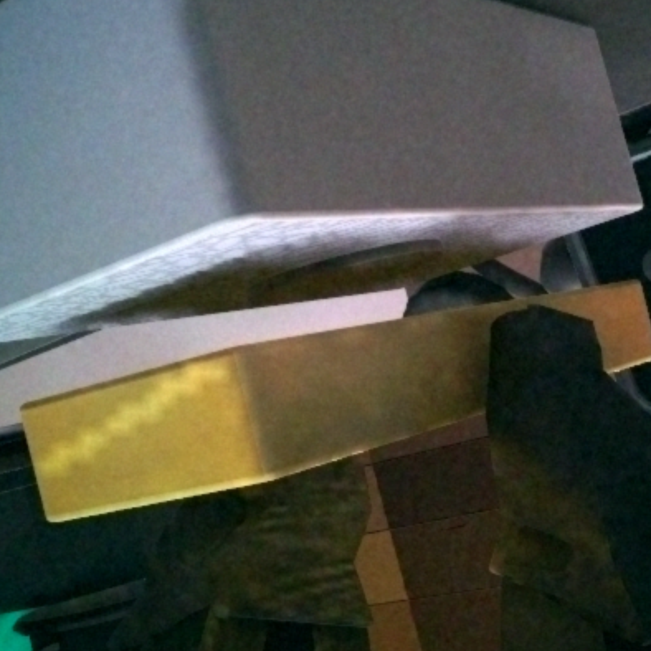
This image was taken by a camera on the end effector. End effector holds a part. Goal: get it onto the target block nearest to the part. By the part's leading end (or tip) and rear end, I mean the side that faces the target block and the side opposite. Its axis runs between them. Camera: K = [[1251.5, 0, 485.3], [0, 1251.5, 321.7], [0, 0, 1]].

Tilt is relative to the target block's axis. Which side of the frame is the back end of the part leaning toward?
Left
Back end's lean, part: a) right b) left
b
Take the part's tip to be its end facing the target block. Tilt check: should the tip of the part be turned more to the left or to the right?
left
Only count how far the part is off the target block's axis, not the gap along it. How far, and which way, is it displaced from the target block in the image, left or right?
2.8 mm right
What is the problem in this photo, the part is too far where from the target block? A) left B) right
B
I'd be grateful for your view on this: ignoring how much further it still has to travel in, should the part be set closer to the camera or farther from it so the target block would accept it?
closer
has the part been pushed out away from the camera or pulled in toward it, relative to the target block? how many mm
pushed out away from the camera, 10.8 mm
